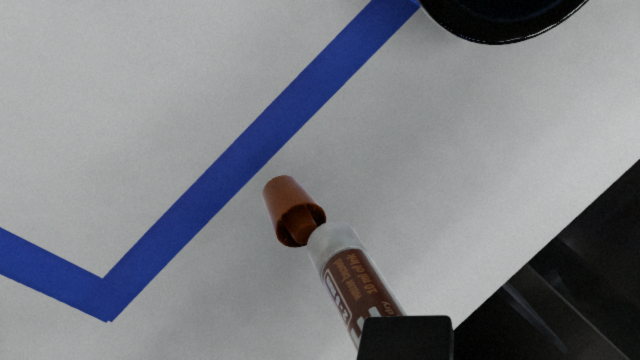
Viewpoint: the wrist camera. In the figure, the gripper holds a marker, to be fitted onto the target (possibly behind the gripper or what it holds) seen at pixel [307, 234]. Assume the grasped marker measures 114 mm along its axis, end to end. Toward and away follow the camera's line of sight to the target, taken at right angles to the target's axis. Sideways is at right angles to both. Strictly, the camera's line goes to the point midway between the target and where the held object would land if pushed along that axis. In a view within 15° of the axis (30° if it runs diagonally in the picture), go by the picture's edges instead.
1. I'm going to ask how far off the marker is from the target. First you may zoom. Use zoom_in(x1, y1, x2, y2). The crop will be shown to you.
zoom_in(280, 210, 380, 310)
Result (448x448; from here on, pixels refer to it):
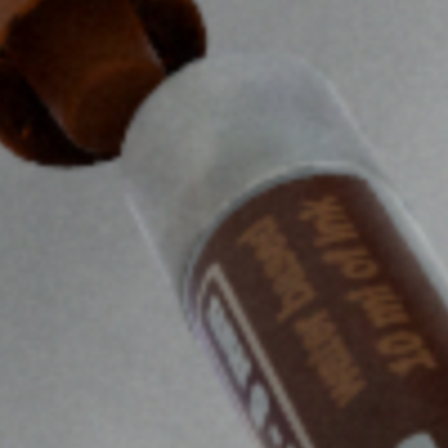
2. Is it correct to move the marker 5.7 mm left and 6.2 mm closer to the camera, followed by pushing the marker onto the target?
No. Tilt the marker's tail end 2° right and 6° farther from the camera, pivoting on its leading end. Then make that move, and push it straight on.
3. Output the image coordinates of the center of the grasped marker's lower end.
[231, 146]
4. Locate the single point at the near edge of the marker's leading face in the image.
[181, 65]
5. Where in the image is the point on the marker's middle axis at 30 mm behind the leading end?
[368, 389]
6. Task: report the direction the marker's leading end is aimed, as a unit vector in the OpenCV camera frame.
[-0.29, -0.45, 0.85]
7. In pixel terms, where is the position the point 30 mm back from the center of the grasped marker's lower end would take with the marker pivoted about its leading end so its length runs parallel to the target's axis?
[400, 406]
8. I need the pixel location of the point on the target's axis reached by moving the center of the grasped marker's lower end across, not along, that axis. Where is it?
[135, 135]
